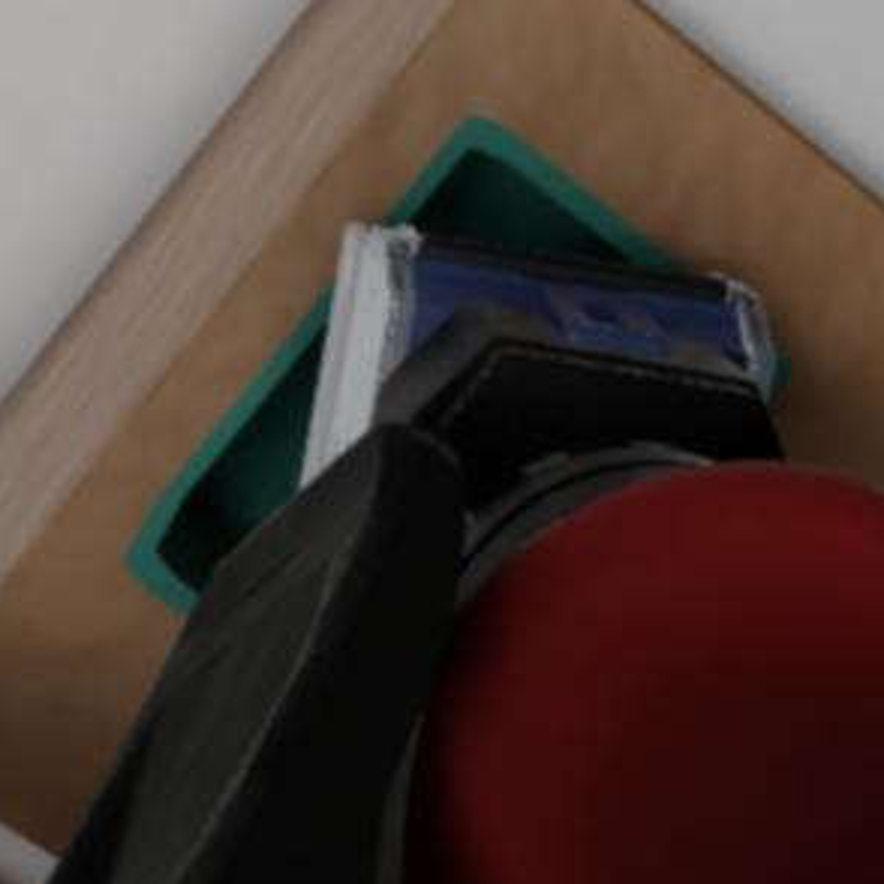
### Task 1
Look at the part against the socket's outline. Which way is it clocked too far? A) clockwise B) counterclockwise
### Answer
B
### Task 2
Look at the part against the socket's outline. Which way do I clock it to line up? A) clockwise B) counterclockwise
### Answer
A
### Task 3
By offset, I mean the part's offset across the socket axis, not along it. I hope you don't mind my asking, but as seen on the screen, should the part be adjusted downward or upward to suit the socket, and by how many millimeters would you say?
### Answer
Downward, 1.4 mm
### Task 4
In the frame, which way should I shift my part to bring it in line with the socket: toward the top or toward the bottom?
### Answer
bottom
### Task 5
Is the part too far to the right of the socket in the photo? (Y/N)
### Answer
Y
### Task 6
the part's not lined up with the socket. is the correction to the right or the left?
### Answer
to the left
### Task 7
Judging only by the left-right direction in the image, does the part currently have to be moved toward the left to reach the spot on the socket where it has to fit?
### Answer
Yes
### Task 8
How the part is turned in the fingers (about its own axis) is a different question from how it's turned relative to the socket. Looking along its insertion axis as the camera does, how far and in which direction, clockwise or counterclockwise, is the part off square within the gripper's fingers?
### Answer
It's 22° counterclockwise off square in the fingers.
